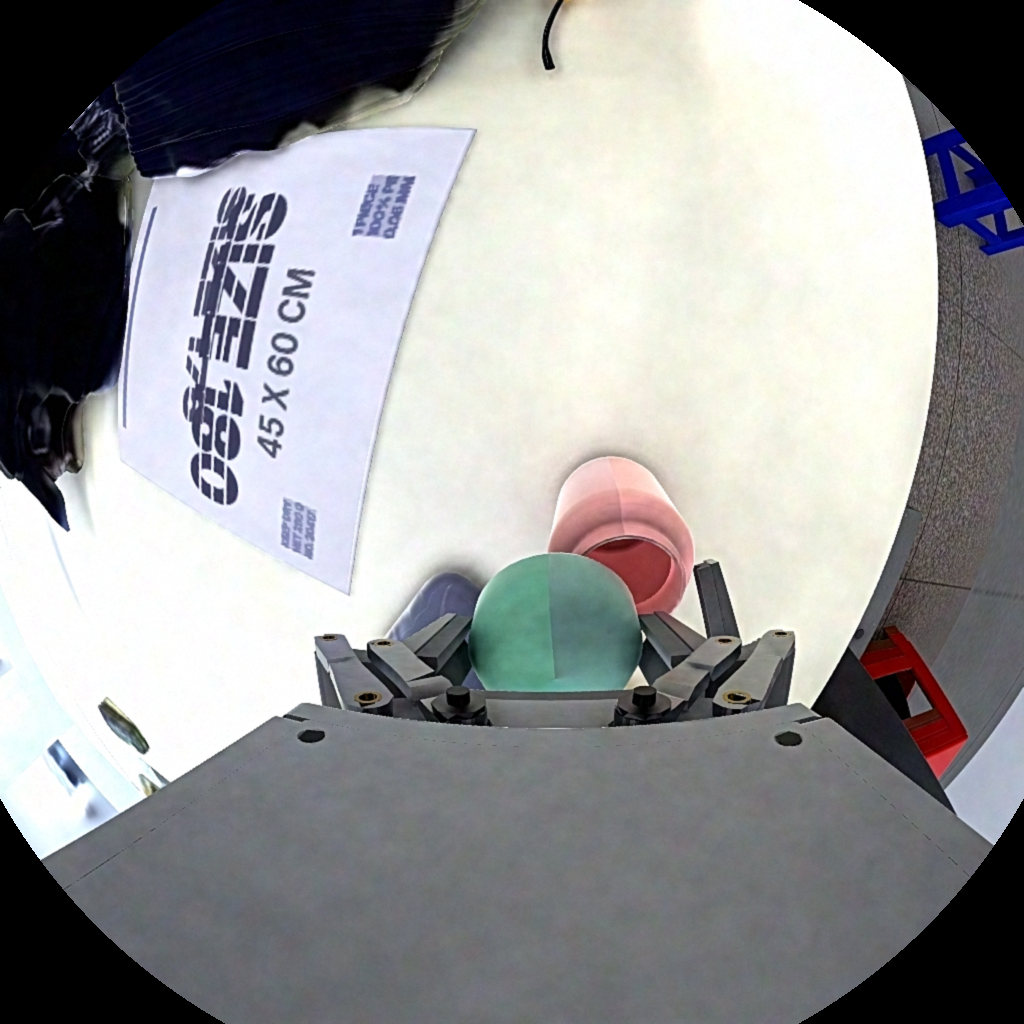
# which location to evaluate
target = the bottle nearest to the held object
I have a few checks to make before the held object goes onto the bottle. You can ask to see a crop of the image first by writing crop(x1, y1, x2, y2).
crop(280, 430, 680, 830)
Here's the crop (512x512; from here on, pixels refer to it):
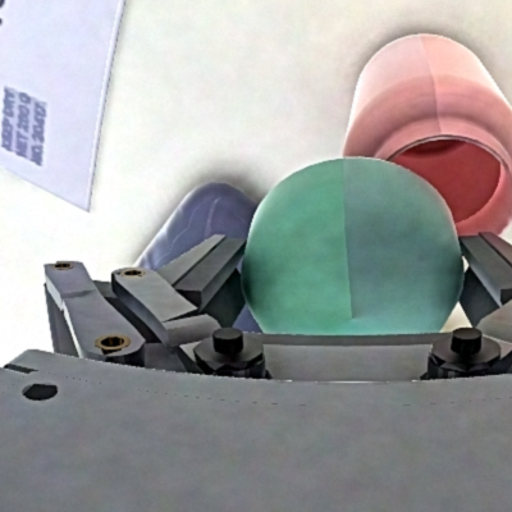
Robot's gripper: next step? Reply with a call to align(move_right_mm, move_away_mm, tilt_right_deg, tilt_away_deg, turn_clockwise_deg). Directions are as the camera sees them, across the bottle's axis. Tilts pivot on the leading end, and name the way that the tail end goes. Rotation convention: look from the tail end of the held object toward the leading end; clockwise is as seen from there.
align(32.7, -12.3, -4, 0, 0)
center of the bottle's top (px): (442, 201)
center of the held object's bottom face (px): (352, 243)
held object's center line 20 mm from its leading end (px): (352, 276)
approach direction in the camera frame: [0.17, -0.32, 0.93]
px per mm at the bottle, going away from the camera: 2.4
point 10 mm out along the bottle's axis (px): (445, 215)
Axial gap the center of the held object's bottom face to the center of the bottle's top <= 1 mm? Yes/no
no
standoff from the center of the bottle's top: 7.7 mm
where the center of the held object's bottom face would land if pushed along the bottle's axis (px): (353, 231)
